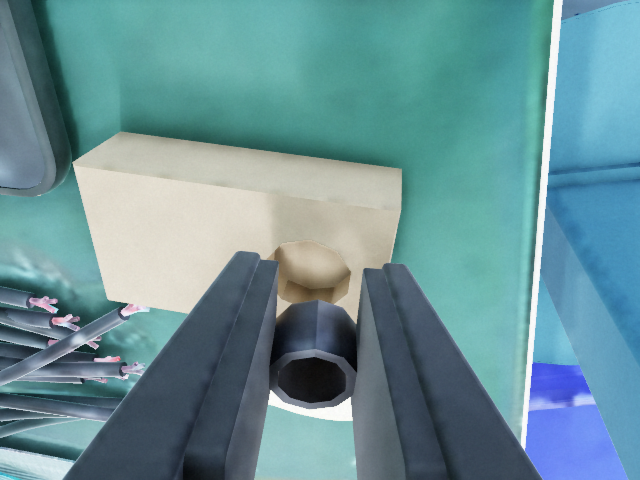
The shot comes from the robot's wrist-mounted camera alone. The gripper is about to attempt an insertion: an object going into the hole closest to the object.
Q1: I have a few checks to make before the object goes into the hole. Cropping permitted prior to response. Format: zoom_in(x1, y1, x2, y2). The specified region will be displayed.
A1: zoom_in(230, 180, 440, 390)
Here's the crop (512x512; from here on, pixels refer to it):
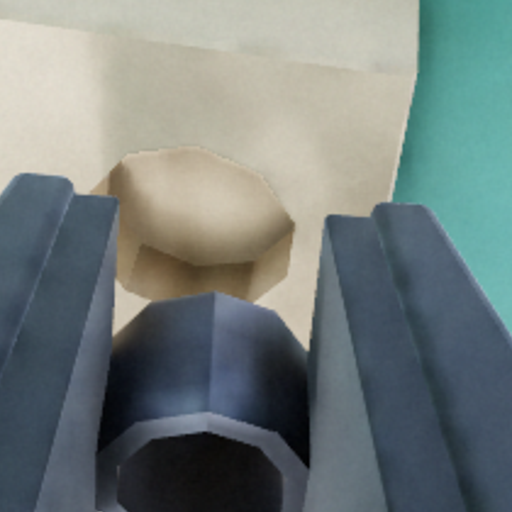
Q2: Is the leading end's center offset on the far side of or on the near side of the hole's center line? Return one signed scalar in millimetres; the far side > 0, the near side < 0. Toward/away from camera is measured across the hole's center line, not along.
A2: 2
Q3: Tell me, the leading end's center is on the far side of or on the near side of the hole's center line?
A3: far side
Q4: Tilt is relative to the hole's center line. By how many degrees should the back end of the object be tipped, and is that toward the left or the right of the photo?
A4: 7°, toward the left.
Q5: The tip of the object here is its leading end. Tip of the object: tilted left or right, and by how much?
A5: Left by 7°
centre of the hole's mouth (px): x=189, y=234
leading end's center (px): x=207, y=366
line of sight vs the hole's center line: 39 degrees
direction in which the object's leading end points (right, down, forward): [0.03, -0.56, 0.83]
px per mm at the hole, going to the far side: 9.8
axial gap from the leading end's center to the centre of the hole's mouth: 12 mm
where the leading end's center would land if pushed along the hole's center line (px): x=231, y=265
